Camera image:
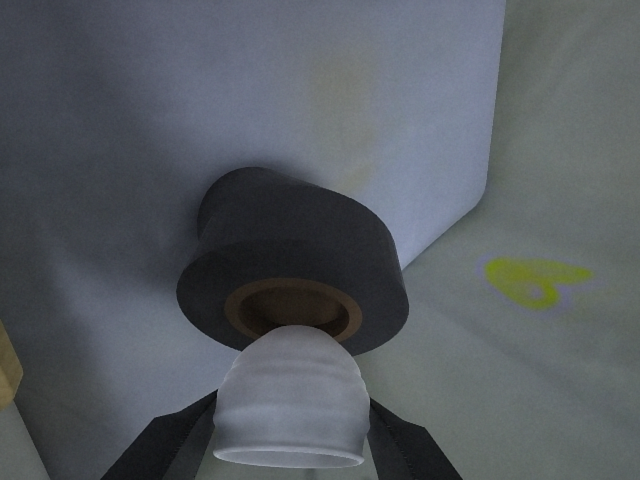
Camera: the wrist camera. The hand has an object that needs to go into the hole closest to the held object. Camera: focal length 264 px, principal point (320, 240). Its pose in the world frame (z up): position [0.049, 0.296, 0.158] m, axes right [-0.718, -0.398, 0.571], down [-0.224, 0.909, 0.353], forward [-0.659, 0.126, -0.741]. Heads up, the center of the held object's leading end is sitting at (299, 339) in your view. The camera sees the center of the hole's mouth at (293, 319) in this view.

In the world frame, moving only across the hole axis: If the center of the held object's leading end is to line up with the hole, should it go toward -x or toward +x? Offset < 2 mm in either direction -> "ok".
+x
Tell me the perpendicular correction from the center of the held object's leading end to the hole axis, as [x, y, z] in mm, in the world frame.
[3.3, 0.6, -1.9]
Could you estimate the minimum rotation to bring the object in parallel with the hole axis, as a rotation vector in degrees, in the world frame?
[0, 0, 0]
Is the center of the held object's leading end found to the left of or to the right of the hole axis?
Right
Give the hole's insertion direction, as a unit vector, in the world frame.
[-0.34, -0.56, -0.76]
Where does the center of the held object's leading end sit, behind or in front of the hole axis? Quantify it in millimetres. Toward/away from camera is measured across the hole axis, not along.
0.7 mm behind
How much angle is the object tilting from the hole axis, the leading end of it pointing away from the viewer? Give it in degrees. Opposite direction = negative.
-0.3
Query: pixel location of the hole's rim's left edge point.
(237, 314)
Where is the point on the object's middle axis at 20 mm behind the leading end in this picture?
(295, 385)
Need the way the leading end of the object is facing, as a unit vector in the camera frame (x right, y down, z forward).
[0.03, -0.71, 0.71]
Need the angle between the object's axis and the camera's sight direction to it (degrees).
65.8
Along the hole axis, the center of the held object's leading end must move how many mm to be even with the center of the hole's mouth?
10.0 mm
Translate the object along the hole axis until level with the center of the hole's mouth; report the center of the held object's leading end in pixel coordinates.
(301, 320)
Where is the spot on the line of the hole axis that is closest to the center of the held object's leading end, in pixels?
(291, 338)
